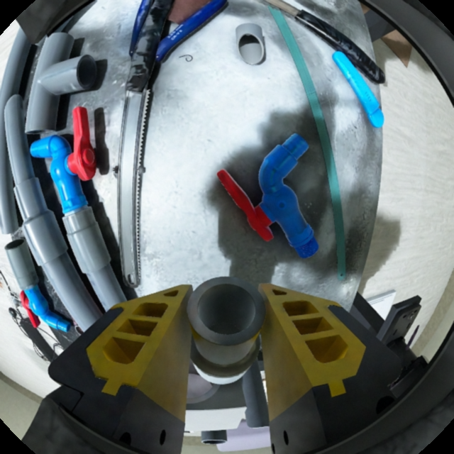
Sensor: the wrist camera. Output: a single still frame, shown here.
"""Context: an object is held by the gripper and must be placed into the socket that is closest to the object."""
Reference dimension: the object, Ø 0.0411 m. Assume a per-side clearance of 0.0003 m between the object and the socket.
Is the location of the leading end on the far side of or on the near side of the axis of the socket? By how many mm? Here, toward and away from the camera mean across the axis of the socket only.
Far side, 9 mm
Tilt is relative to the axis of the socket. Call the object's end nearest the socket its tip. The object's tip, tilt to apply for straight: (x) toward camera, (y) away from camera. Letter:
x
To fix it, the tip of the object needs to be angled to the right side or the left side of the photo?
It needs to be angled to the left side.
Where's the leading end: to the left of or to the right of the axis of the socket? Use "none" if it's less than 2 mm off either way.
Right
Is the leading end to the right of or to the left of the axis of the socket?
Right
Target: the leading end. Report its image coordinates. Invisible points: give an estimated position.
[221, 357]
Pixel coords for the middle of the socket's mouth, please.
[187, 373]
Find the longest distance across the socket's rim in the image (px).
57 px
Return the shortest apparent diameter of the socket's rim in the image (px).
45 px
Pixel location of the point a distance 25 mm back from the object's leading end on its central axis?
[222, 349]
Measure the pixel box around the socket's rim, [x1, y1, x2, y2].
[158, 352, 215, 398]
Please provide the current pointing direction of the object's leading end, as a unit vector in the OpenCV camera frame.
[-0.05, 0.76, 0.64]
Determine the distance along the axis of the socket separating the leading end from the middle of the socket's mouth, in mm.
10 mm
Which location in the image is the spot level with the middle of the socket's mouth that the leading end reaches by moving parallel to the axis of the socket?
[220, 365]
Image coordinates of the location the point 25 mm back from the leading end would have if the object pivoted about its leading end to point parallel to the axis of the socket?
[223, 336]
